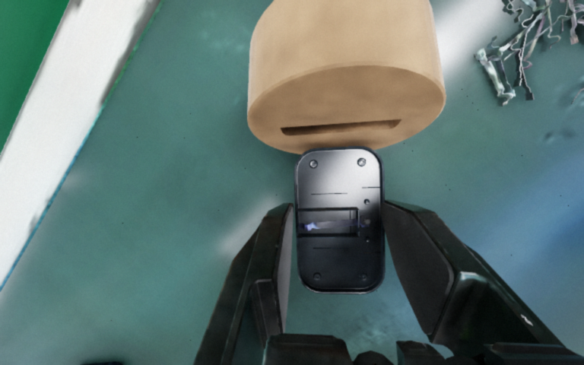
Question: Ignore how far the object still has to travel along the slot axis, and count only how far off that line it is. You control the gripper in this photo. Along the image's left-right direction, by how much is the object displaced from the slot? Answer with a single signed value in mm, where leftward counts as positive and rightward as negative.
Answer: +0.8 mm

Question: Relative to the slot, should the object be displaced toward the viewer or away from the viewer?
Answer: Toward the viewer

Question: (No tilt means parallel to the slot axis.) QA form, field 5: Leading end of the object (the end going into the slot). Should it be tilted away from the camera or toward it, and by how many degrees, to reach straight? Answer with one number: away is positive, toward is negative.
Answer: 16°

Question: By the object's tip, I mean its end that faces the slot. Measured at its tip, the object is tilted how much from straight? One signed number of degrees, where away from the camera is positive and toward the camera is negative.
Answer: -16°
